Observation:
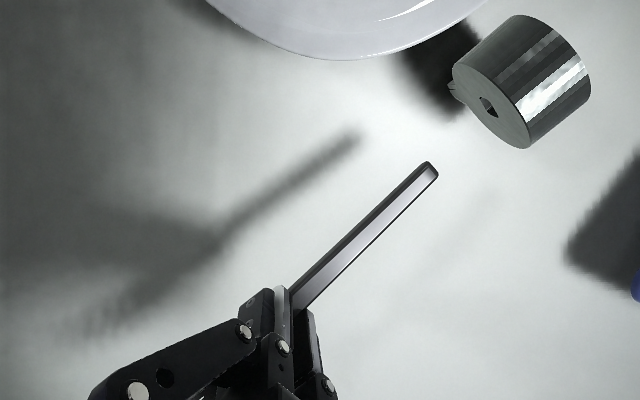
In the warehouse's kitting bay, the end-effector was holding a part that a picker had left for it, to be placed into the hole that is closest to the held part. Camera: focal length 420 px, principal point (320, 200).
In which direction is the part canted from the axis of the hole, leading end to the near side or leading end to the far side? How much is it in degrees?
far side, 9°
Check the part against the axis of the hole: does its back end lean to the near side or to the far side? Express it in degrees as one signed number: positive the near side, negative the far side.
9
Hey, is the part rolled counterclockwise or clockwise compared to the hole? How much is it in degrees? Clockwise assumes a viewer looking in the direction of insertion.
counterclockwise, 14°
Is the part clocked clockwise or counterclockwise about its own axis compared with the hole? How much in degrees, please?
counterclockwise, 14°
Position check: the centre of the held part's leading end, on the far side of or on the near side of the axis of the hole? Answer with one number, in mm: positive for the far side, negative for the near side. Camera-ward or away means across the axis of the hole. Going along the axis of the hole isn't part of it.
-7.7
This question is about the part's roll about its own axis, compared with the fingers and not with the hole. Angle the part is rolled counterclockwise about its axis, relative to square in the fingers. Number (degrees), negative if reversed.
9
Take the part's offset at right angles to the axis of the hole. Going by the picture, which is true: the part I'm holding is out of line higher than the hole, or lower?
lower
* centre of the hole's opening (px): (488, 107)
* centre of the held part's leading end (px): (433, 166)
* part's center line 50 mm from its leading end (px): (354, 243)
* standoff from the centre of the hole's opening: 37.6 mm
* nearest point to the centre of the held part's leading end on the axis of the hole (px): (424, 160)
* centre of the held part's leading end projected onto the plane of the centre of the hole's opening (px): (500, 112)
